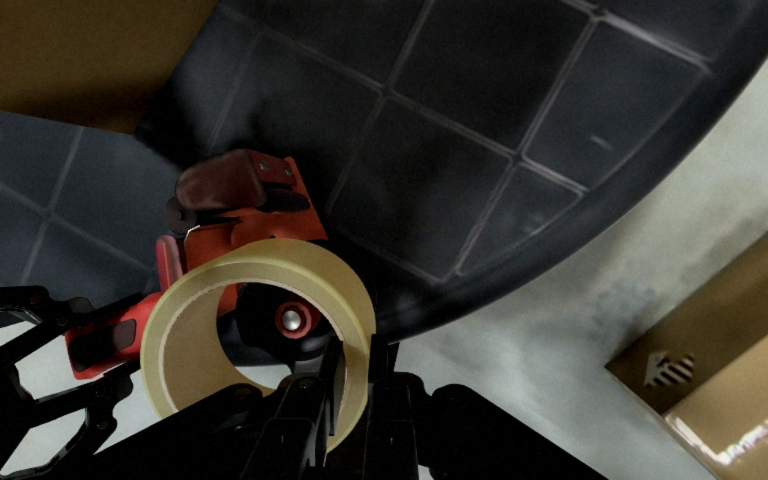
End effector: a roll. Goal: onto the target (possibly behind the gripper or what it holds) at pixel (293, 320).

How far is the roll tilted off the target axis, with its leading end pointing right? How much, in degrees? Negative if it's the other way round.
-7

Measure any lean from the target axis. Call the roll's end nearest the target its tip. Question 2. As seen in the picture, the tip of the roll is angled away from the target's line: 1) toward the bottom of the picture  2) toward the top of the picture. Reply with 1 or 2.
2

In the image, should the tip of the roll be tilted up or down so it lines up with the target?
down
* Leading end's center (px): (286, 326)
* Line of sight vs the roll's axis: 26°
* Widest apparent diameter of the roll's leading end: 180 px
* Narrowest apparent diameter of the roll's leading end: 167 px
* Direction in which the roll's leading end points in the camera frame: [0.01, -0.16, 0.99]
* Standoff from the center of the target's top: 7.4 mm
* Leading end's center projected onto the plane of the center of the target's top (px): (291, 321)
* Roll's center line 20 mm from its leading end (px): (275, 341)
